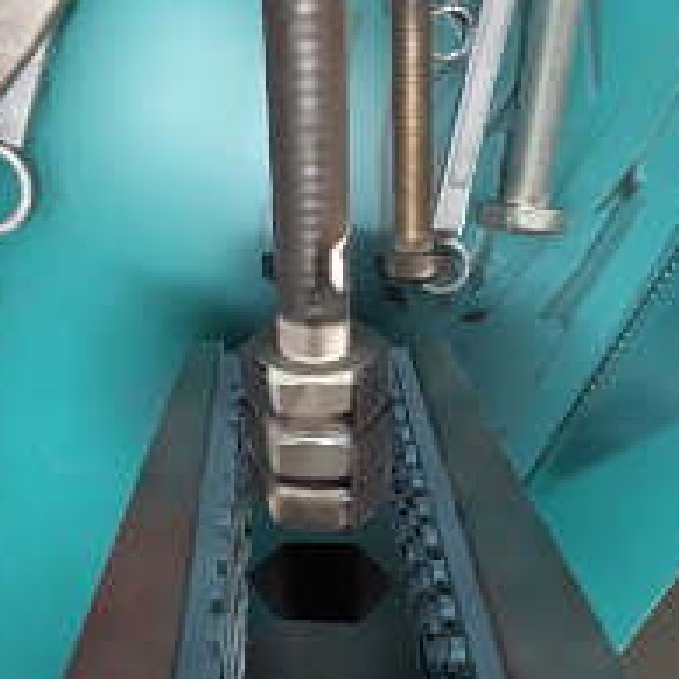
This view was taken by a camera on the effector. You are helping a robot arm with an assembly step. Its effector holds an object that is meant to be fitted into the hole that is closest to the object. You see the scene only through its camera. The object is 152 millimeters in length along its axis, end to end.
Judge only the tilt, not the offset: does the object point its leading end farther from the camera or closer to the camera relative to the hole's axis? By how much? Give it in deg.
Farther, 11°

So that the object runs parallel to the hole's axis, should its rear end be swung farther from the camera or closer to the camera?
Farther
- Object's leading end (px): [318, 490]
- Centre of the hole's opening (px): [320, 578]
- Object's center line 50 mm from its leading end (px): [308, 126]
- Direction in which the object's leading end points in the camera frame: [0.07, 0.91, 0.40]
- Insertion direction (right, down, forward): [0.05, 0.98, 0.22]
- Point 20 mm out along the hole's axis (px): [317, 446]
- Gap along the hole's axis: 14 mm
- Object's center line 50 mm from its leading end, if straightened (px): [309, 116]
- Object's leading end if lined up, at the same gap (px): [318, 490]
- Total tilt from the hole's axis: 11°
